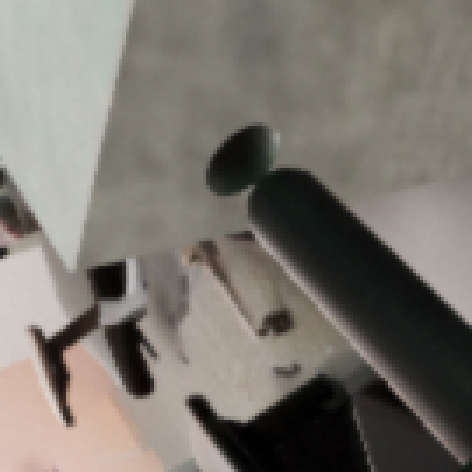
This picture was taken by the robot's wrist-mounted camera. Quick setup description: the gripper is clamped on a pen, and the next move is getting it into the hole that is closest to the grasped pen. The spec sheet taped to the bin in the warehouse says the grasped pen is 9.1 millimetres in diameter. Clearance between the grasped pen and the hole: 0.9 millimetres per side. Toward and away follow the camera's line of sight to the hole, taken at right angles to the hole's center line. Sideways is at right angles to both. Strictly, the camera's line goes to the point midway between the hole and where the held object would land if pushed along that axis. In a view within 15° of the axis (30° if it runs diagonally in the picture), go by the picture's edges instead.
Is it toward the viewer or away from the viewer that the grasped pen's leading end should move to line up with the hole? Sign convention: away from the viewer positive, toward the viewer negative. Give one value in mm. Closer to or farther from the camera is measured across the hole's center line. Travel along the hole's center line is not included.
4.8

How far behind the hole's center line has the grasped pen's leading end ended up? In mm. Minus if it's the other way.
-4.8

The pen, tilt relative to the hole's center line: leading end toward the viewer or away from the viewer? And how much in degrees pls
away, 4°

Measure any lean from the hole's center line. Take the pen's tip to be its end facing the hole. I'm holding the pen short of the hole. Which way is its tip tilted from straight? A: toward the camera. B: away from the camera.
B
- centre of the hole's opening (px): (243, 160)
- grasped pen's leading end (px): (272, 193)
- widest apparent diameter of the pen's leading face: 77 px
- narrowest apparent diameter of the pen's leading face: 46 px
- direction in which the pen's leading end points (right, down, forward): [-0.50, -0.50, 0.71]
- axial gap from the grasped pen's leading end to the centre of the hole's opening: 9.5 mm
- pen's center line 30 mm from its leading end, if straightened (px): (456, 387)
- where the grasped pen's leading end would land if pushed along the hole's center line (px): (226, 144)
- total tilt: 4°
